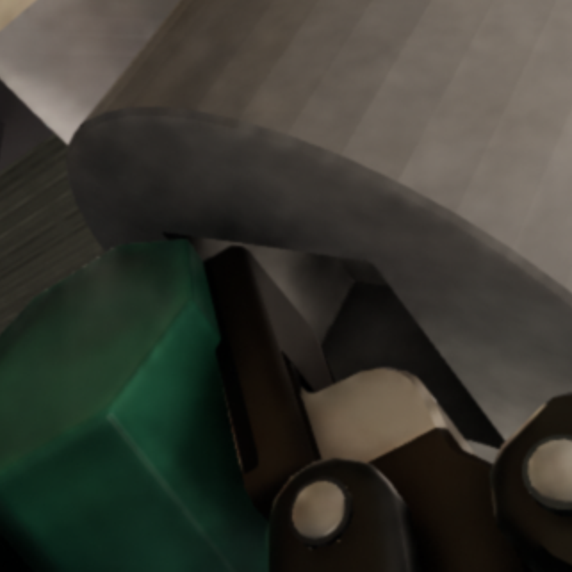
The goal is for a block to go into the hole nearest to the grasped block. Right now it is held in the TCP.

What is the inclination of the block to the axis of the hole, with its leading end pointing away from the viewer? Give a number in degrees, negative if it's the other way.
9
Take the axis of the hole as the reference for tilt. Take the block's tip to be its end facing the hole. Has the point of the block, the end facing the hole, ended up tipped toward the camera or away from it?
Away from it
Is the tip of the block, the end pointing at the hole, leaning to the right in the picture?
Yes
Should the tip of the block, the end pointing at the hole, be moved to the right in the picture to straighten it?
No
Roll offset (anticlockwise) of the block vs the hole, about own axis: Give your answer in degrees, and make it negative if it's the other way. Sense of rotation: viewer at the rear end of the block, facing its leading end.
7
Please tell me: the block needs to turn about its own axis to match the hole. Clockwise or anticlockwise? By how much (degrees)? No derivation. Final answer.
Clockwise, 7°
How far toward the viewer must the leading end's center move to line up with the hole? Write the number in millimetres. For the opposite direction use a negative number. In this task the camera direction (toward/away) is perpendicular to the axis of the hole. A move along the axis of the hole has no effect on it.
-1
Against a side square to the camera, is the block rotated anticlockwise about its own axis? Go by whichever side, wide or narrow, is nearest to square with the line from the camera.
No
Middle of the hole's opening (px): [327, 336]
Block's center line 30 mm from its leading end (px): [97, 534]
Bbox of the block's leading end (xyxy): [114, 236, 353, 456]
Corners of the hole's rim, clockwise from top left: [159, 229], [371, 262], [518, 456], [297, 386]
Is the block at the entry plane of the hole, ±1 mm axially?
No
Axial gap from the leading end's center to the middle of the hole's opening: 9 mm
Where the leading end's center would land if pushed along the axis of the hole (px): [261, 293]
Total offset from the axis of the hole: 11 mm
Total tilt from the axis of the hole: 10°
